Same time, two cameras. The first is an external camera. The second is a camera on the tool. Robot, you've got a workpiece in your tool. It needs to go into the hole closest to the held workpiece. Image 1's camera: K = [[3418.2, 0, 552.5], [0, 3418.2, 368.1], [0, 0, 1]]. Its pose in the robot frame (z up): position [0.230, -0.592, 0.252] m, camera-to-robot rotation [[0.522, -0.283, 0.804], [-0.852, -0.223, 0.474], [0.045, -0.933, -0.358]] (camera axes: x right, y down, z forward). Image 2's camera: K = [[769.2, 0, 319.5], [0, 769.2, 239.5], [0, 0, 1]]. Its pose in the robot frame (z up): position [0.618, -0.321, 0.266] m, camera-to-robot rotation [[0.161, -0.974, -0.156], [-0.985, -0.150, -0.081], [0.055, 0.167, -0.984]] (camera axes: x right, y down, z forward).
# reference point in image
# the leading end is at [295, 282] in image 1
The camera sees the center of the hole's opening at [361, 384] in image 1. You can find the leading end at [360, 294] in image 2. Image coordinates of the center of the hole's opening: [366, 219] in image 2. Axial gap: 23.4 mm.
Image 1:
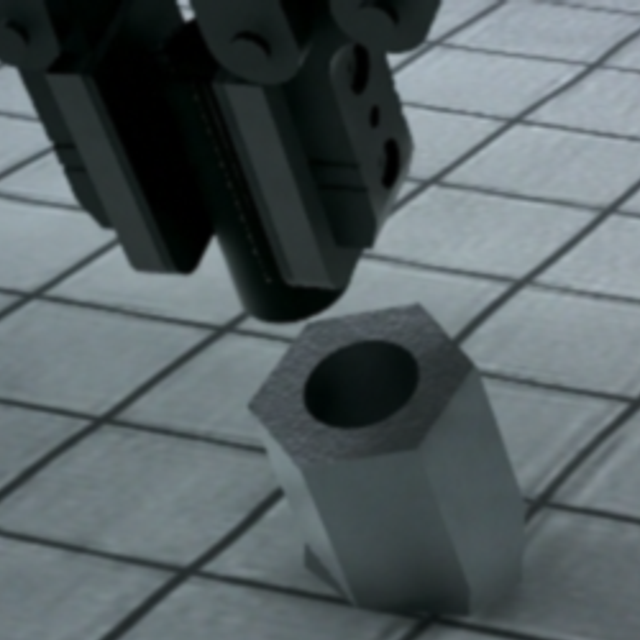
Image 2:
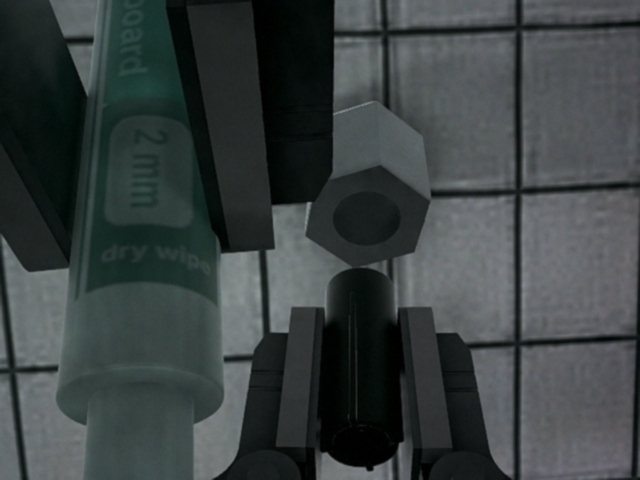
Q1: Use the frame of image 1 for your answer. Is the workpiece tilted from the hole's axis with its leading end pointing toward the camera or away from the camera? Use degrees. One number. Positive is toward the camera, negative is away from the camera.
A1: +1
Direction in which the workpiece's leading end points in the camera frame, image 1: [0.21, 0.69, 0.69]
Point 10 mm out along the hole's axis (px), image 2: [367, 245]
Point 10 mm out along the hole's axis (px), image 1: [342, 334]
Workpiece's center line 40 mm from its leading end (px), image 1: [210, 55]

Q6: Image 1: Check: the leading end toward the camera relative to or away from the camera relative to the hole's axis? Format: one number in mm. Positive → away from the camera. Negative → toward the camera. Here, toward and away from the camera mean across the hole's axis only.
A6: -1.6

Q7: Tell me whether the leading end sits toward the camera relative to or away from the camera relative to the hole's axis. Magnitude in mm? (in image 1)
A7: Toward, 1.6 mm
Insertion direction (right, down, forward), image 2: [0.03, -0.62, 0.78]
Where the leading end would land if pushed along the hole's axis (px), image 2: [359, 229]
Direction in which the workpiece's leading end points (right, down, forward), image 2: [0.04, -0.60, 0.80]
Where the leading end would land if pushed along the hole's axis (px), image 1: [341, 400]

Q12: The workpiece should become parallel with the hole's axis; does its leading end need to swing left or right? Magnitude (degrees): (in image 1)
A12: Right, 1°

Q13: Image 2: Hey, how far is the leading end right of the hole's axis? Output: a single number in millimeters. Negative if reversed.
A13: -1.8

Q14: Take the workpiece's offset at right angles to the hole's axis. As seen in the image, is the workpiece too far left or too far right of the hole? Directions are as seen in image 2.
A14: Too far left

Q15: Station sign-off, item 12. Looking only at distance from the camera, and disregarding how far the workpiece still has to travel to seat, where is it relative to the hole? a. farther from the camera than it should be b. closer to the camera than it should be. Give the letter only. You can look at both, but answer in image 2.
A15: a

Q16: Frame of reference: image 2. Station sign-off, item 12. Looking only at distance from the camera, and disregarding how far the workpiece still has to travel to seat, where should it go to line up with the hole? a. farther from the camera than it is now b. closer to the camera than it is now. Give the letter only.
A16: b
